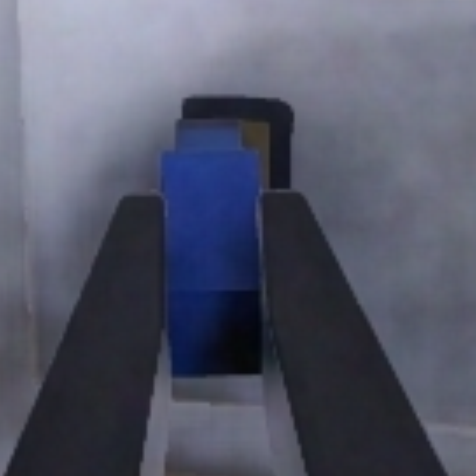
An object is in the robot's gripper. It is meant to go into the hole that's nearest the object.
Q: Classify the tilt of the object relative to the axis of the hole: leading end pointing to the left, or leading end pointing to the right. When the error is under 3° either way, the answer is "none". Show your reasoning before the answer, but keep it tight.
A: Leading end at [209, 194]
20 mm back along its center line: [214, 299]
If it were straight, that would be at [167, 256]
The difference has a component of 45.7 px to the right
At about 10.27 px/mm, that's 45.7 / 10.27 = 4.4 mm
Its back end leans asin(4.4 / 20) = 13° that way, so its leading end points to the left
Answer: left

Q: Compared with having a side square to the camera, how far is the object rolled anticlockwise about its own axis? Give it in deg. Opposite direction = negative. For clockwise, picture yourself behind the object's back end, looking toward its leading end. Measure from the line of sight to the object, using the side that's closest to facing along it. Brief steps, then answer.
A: Across its leading end, its midline runs from [178, 194] to [239, 193]
Square to the camera, that would run from [178, 195] to [239, 192]
So it's rolled about 2° clockwise
Answer: -2

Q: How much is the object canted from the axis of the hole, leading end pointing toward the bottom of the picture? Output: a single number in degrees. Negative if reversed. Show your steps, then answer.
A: Leading end at [209, 194]
20 mm back along its center line: [214, 299]
If it were straight, that would be at [167, 256]
The difference has a component of 42.2 px toward the bottom of the picture
At about 9.78 px/mm, that's 42.2 / 9.78 = 4.3 mm
Its back end leans asin(4.3 / 20) = 12° that way, so its leading end points toward the top of the picture
Answer: -12

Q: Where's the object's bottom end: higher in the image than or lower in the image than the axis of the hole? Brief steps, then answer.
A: Leading end at [209, 194], hole at [236, 204]
Gap along the axis ≈ 3.3 mm
Pushed straight in, it lands at [215, 185]
Its miss has a component of 18.1 px toward the top of the picture
Scale that way ≈ 8.6 px/mm
Offset = 18.1 / 8.6 = 2.1 mm
Answer: higher
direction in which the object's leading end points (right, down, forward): [0.01, -0.48, 0.88]
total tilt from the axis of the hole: 18°
